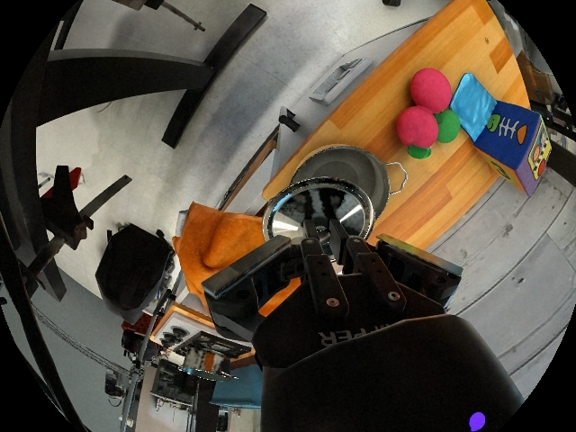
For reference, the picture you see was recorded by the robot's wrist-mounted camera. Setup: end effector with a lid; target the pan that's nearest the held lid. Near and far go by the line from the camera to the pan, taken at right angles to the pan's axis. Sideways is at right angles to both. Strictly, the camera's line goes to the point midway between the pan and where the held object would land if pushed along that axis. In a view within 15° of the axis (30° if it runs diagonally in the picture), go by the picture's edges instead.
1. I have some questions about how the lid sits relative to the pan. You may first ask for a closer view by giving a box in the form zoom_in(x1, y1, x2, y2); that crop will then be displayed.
zoom_in(180, 90, 450, 360)
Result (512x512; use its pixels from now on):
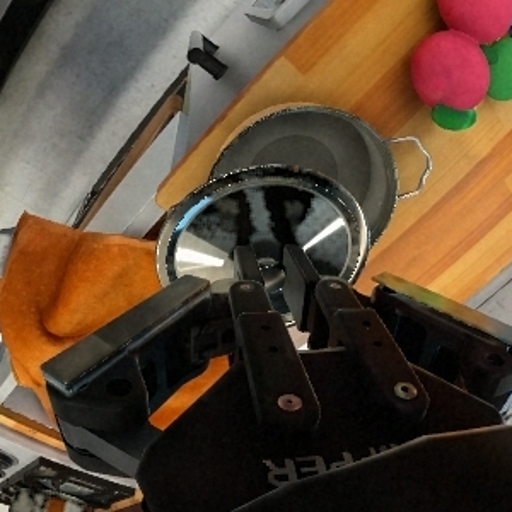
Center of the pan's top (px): [306, 205]
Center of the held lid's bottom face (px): [264, 260]
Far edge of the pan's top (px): [325, 278]
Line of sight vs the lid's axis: 42°
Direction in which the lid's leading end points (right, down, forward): [-0.01, -0.61, 0.79]
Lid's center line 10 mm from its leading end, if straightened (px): [267, 274]
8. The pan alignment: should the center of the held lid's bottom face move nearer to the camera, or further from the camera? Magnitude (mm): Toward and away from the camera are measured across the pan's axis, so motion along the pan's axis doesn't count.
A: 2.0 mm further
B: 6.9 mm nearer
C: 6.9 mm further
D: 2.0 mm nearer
B
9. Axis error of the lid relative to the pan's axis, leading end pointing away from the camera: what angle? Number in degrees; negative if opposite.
-3
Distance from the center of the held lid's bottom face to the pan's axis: 27.6 mm
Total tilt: 3°
